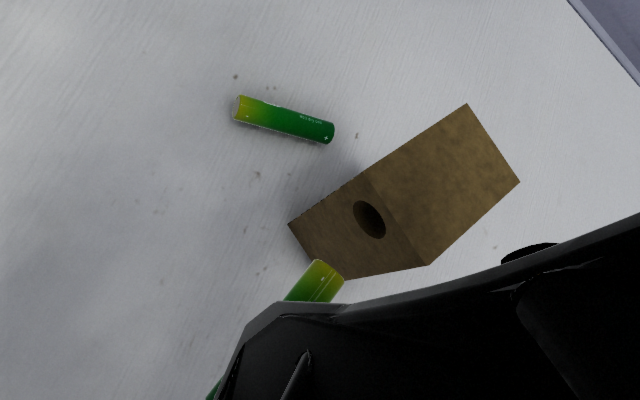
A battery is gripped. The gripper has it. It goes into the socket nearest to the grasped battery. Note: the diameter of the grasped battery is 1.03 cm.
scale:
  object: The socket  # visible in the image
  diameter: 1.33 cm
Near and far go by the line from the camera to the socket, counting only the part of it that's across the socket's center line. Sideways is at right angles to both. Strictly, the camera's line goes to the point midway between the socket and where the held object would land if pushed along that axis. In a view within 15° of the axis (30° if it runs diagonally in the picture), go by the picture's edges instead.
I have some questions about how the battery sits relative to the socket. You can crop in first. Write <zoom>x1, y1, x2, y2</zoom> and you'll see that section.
<zoom>290, 160, 470, 340</zoom>
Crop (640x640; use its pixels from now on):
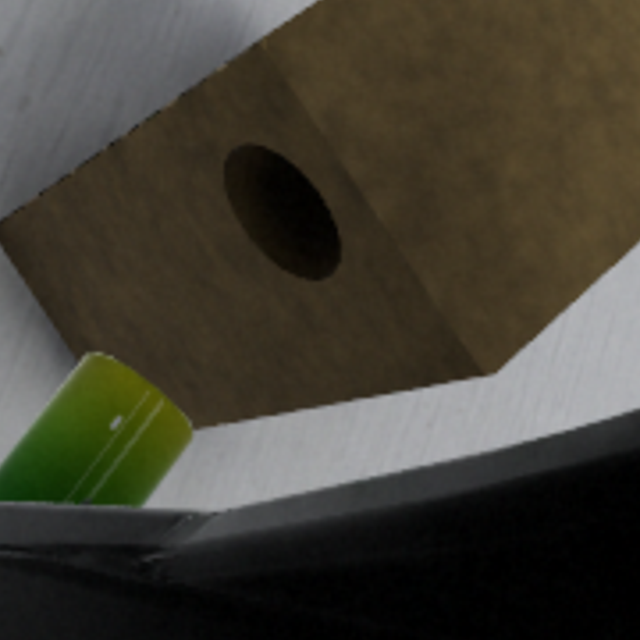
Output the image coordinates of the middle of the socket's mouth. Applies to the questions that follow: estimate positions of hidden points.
(280, 213)
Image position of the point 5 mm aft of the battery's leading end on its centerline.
(103, 442)
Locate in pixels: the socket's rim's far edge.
(249, 237)
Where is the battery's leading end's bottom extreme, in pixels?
(197, 433)
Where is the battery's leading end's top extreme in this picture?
(91, 347)
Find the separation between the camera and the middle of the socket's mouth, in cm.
11.9 cm
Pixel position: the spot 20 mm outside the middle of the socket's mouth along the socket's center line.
(101, 346)
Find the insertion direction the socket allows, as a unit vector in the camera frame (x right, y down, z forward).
[0.74, -0.49, 0.45]
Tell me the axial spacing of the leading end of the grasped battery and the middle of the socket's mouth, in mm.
19.9
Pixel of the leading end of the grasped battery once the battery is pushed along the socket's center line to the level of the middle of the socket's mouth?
(321, 252)
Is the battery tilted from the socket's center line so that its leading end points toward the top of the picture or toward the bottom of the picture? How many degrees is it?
14° up
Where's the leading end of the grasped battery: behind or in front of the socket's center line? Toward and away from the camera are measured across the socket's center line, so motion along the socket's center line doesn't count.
In front
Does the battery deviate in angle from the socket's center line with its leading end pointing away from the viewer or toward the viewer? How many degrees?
11° toward
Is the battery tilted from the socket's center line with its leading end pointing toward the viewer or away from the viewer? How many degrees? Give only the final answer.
11° toward
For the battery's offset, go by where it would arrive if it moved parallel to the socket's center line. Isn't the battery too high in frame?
No
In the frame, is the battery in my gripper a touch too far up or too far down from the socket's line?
down
